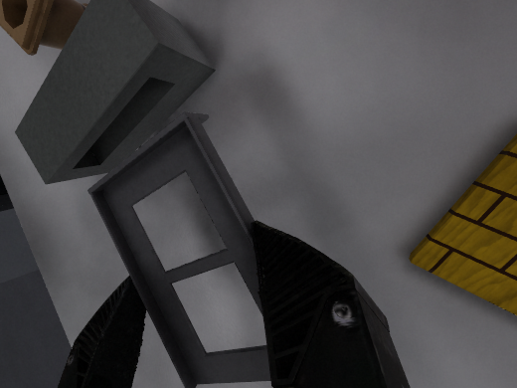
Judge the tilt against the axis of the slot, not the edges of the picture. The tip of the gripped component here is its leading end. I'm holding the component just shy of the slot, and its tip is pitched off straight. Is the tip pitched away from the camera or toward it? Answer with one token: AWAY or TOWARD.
TOWARD

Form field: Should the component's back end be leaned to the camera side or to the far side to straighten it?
The back end should be leaned 2° to the camera side.

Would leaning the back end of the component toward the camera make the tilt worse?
No

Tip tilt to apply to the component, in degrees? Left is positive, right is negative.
+6°

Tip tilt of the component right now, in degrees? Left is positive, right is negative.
-6°

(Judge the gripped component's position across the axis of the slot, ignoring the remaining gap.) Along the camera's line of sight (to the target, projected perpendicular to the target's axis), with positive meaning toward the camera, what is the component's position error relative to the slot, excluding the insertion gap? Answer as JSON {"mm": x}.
{"mm": 14.3}

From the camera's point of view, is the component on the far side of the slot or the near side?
The near side

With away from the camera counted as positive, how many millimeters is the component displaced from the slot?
-14.3 mm
